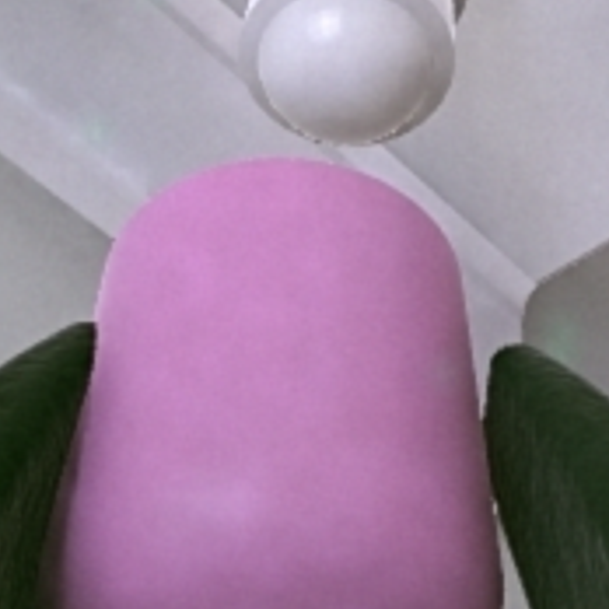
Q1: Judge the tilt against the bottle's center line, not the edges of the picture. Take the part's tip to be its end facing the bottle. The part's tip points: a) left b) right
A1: a

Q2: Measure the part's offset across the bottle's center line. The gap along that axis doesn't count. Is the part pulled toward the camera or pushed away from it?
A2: pulled

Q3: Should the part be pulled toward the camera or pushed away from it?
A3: pushed

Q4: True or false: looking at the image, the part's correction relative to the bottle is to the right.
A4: True

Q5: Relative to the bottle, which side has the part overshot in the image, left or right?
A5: Left
